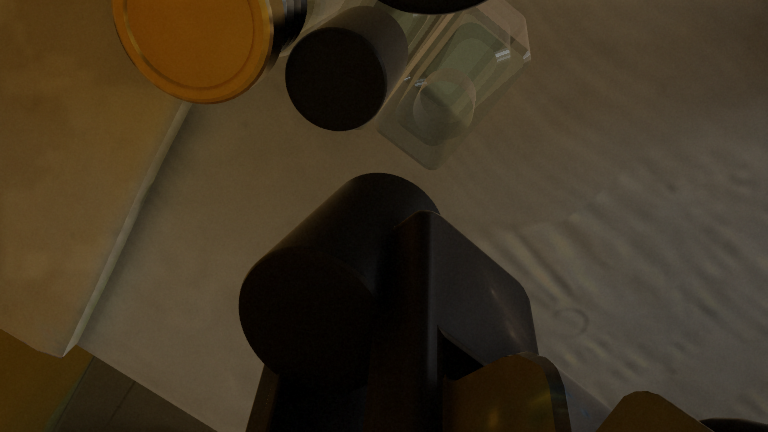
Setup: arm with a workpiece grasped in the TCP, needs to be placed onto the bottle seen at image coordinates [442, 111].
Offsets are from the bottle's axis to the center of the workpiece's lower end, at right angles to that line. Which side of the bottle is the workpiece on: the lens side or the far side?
the far side
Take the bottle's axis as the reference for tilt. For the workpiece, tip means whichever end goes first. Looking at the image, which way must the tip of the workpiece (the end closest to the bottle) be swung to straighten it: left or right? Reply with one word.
left
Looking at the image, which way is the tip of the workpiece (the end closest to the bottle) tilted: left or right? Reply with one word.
right
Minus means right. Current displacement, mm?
2.6 mm
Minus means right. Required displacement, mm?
-2.6 mm
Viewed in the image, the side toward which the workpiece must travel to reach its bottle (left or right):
Right
